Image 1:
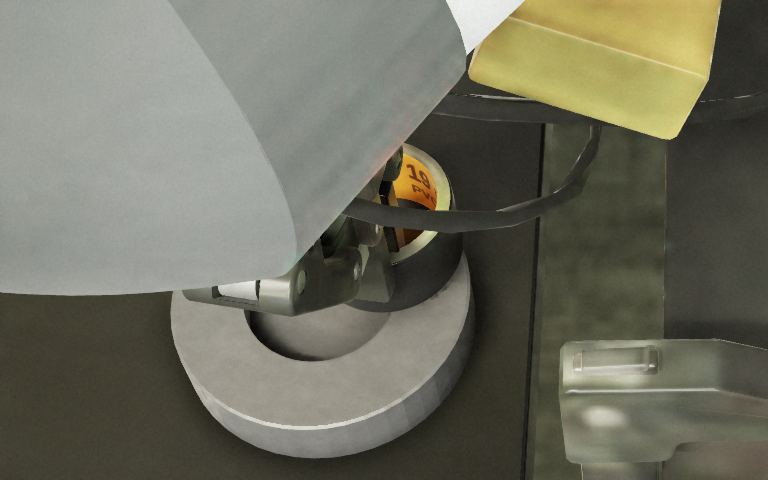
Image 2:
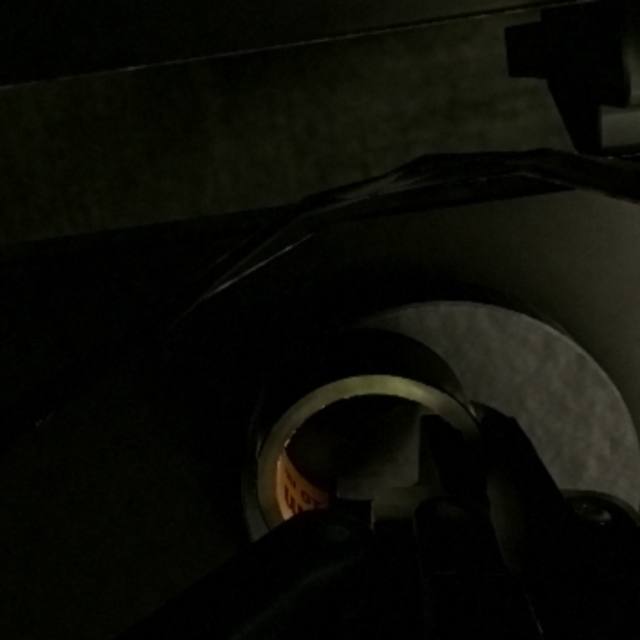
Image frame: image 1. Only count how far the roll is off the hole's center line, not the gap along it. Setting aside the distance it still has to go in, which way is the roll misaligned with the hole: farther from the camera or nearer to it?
Farther

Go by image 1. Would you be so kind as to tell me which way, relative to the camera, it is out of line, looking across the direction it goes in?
Away from the camera

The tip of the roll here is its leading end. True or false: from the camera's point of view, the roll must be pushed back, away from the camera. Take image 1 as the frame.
False

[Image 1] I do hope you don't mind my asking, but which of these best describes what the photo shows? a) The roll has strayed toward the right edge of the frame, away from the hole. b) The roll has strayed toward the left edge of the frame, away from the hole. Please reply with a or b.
a

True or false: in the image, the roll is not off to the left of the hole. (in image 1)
True

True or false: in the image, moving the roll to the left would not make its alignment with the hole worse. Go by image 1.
True
